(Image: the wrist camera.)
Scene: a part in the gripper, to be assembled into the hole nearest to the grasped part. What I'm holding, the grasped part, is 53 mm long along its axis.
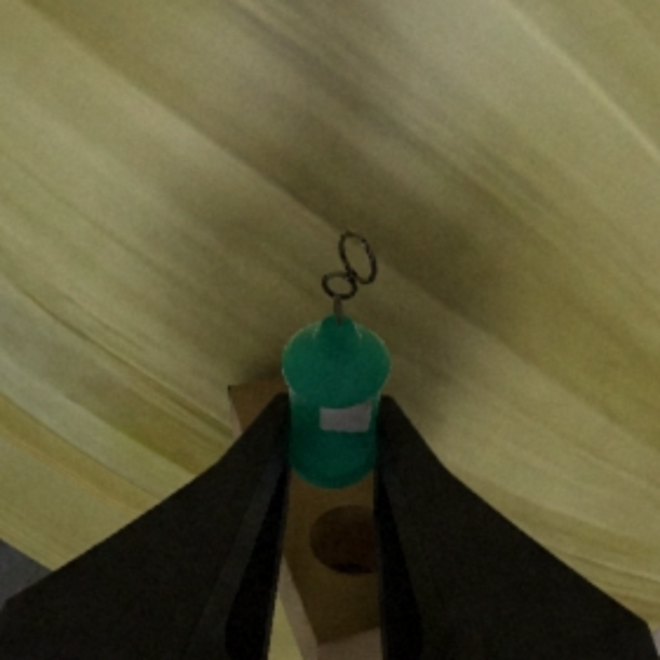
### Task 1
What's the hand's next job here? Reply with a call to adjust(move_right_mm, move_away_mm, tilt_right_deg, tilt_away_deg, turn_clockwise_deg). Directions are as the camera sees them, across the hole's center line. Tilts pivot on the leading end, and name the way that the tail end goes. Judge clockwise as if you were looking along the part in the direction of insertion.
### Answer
adjust(6.6, 0.8, 0, 15, 0)
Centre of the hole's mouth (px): (354, 539)
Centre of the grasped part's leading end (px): (332, 450)
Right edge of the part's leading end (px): (378, 452)
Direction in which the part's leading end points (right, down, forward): [-0.01, 0.83, 0.55]
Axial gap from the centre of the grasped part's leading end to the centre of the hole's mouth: 0.035 m
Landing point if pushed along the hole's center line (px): (328, 540)
